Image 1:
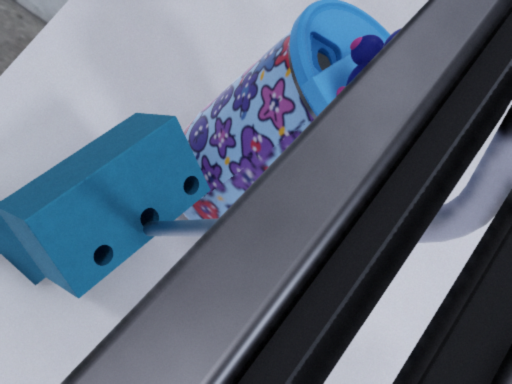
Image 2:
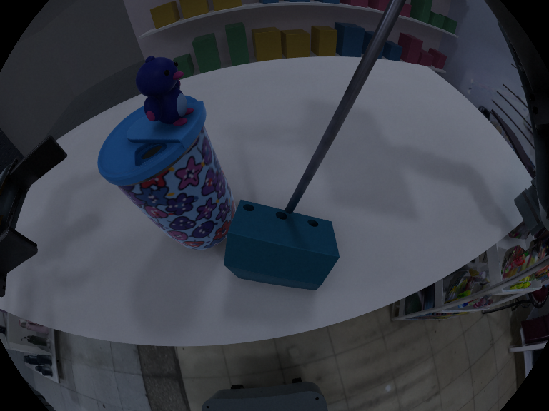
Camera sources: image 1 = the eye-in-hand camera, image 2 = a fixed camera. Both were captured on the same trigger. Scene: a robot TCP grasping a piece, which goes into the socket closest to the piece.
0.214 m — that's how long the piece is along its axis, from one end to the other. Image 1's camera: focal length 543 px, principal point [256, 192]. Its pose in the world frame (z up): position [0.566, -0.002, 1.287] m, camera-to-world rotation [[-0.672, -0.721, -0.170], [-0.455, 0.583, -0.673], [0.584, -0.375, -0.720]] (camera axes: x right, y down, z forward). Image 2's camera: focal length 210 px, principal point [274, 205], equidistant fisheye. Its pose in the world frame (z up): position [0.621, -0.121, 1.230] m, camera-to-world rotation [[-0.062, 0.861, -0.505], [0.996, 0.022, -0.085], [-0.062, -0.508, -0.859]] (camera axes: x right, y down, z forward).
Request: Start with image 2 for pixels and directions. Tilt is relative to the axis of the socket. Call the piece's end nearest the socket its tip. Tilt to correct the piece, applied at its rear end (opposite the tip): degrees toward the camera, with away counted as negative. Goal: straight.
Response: -19°
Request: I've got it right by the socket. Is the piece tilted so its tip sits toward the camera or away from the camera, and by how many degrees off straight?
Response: Tip away from the camera, 19°
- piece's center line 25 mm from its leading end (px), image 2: [301, 189]
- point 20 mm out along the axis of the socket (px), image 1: [177, 227]
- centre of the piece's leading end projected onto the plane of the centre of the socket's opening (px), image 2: [287, 216]
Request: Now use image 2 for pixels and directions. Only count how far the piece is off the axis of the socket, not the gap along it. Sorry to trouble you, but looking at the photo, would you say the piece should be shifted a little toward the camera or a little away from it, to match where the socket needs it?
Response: toward
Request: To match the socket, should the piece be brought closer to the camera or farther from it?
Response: Closer
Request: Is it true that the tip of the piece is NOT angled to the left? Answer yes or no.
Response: no
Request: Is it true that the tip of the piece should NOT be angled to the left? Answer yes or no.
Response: yes
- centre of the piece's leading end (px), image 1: [149, 228]
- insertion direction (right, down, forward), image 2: [-0.23, 0.81, 0.54]
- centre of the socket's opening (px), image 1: [149, 218]
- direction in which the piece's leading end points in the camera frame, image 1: [-0.48, 0.09, 0.88]
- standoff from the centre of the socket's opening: 5.1 mm
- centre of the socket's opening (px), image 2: [281, 215]
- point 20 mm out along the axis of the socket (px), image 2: [288, 192]
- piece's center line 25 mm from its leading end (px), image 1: [170, 226]
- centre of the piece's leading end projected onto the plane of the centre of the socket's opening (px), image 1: [143, 226]
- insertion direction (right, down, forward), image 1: [-0.68, -0.15, 0.72]
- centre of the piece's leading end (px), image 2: [288, 210]
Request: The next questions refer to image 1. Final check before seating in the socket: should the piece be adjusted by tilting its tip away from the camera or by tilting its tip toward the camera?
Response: It should be adjusted by tilting its tip 19° toward the camera.
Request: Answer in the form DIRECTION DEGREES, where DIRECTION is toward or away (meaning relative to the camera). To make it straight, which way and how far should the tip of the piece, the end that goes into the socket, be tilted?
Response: toward 19
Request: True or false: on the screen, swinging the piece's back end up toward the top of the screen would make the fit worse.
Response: True
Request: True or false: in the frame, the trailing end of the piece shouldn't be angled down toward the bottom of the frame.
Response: False
